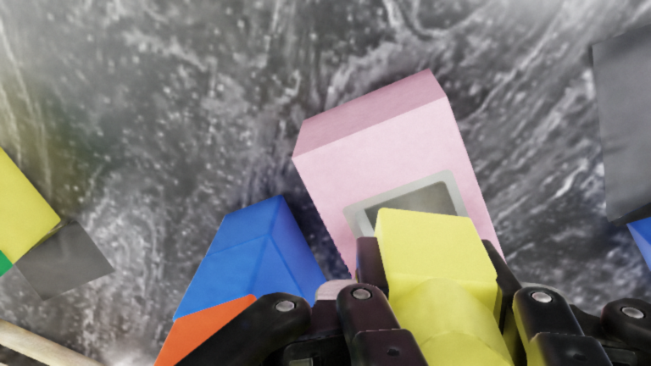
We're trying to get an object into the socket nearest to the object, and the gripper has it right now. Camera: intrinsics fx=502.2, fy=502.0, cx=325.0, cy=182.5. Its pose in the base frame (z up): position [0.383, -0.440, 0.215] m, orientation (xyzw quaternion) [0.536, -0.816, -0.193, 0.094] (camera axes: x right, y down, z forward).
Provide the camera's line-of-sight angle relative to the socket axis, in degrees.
31.2
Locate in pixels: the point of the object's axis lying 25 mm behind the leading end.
(428,297)
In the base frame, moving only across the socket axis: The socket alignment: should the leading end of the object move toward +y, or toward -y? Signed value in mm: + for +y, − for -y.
+0.3
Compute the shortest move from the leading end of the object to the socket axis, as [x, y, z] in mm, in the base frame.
[-3.5, 0.3, 0.0]
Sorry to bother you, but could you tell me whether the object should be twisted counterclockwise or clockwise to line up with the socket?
Counterclockwise
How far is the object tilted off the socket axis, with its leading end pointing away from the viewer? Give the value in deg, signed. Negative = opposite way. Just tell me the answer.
-0.9
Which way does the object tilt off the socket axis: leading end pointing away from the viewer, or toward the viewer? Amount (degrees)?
0.9° toward
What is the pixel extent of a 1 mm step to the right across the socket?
2.7
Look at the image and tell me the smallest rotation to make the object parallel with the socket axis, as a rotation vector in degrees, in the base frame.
[-1, 1, 0]
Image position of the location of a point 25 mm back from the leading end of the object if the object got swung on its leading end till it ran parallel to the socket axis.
(426,296)
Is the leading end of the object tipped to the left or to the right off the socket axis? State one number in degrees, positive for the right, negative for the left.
-1.5
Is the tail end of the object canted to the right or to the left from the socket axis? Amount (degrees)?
1.5° right
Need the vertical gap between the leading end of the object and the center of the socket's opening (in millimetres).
17.0
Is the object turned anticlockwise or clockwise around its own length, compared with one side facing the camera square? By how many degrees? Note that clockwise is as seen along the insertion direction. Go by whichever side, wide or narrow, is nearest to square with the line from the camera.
23.0° clockwise
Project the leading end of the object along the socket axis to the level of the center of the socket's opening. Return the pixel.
(411,227)
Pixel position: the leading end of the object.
(416,251)
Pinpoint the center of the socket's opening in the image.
(414,235)
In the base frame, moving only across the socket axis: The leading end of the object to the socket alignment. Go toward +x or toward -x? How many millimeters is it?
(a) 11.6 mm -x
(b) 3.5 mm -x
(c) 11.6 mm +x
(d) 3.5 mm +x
b
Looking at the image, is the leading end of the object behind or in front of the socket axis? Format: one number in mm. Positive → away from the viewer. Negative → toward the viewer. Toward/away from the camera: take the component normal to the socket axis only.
-3.5
